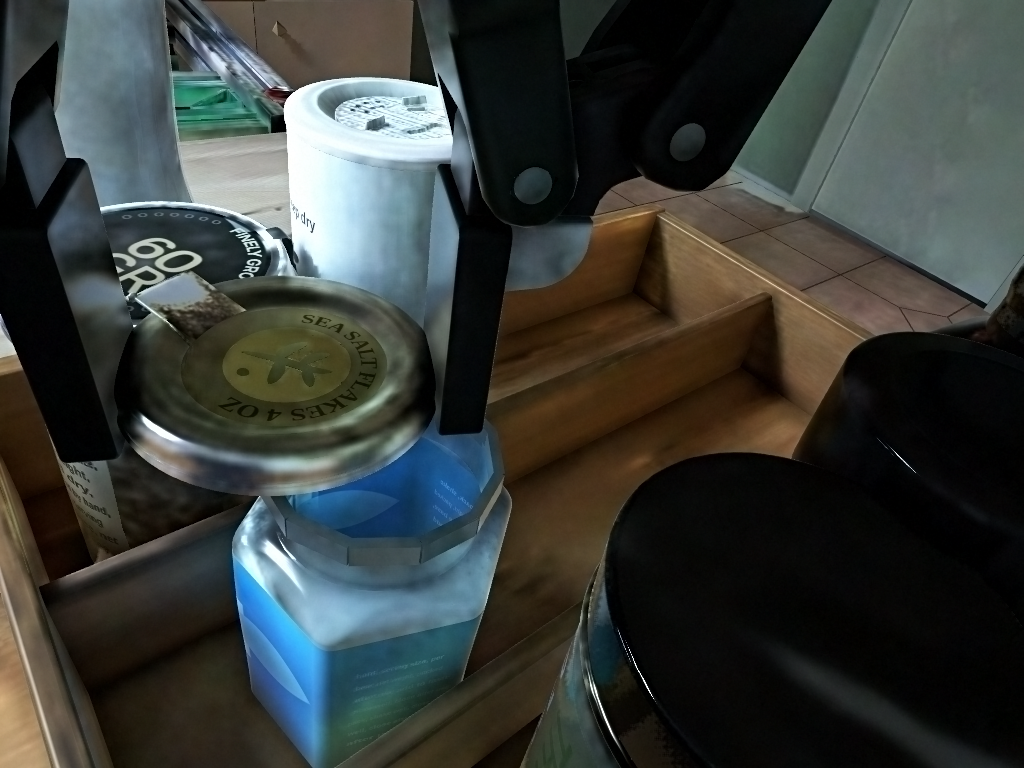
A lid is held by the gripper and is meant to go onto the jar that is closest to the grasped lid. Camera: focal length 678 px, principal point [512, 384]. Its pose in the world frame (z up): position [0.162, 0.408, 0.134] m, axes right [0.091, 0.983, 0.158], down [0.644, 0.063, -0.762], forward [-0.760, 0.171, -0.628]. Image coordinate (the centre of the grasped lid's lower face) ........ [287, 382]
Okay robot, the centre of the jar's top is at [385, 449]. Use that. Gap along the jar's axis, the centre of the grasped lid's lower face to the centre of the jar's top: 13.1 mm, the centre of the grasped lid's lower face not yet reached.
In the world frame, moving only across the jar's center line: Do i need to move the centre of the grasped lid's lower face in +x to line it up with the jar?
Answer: Yes

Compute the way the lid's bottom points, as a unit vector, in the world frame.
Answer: [0.01, -0.01, -1.00]

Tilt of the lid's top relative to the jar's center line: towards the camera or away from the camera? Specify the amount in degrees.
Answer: Away, 1°

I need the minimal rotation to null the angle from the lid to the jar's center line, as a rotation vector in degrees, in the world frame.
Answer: [0, 1, 0]

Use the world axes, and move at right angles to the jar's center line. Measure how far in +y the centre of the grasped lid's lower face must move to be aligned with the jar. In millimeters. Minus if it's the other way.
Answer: +16
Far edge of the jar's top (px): [379, 372]
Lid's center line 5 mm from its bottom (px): [285, 358]
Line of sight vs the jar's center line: 44°
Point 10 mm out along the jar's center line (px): [387, 407]
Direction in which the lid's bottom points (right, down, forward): [-0.16, 0.77, 0.62]
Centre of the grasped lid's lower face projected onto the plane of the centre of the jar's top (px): [290, 440]
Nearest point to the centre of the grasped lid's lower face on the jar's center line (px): [388, 393]
